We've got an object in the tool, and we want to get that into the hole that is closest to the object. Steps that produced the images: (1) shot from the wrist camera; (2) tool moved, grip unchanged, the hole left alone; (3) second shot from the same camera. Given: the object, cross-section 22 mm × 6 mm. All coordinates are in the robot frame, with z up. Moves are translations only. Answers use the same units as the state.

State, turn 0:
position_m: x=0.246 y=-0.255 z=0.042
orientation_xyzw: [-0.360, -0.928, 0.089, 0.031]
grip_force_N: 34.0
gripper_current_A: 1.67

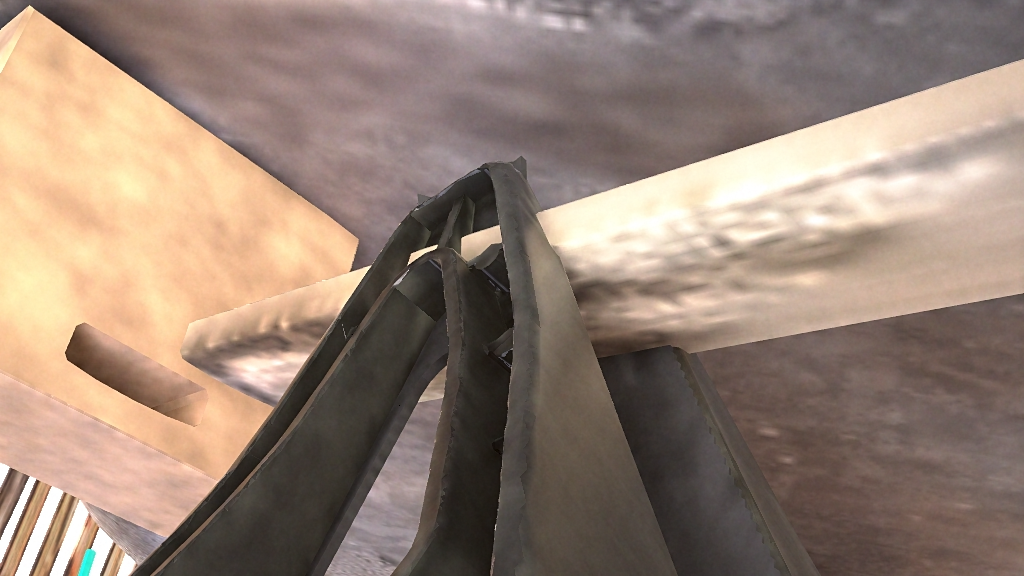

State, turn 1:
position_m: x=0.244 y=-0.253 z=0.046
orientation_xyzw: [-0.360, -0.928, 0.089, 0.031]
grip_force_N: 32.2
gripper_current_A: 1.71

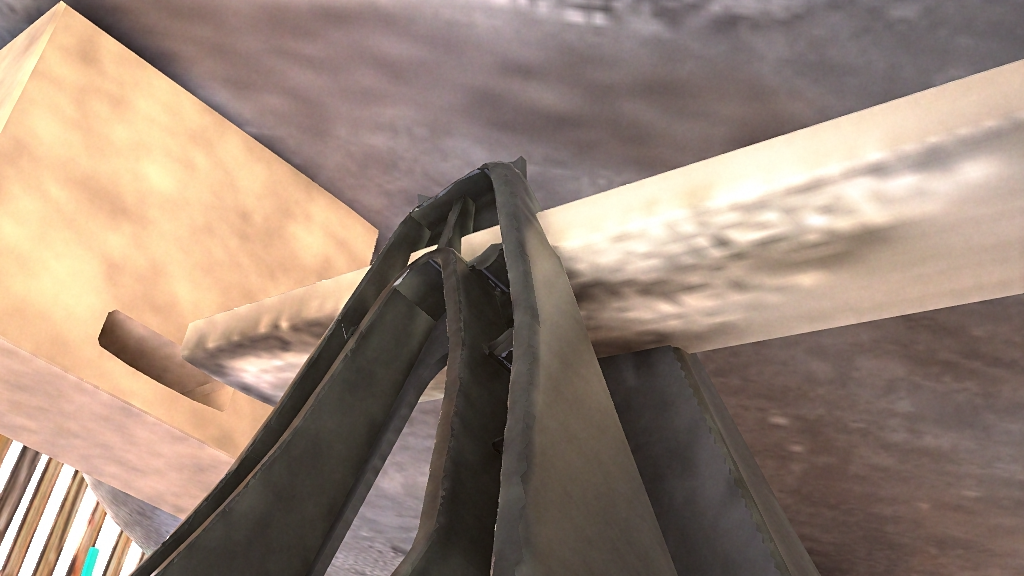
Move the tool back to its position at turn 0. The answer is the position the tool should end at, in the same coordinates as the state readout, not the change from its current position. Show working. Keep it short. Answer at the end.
Now at x=0.244 y=-0.253 z=0.046
Move by x=0.002 y=-0.002 z=-0.004
x: 0.244 + 0.002 = 0.246
y: -0.253 - 0.002 = -0.255
z: 0.046 - 0.004 = 0.042
Answer: x=0.246 y=-0.255 z=0.042
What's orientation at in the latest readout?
[-0.360, -0.928, 0.089, 0.031]
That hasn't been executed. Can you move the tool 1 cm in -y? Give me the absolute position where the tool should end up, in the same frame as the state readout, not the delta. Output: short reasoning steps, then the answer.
Now at x=0.244 y=-0.253 z=0.046
Move by x=0.000 y=-0.010 z=0.000
x: 0.244 + 0.000 = 0.244
y: -0.253 - 0.010 = -0.263
z: 0.046 + 0.000 = 0.046
Answer: x=0.244 y=-0.263 z=0.046
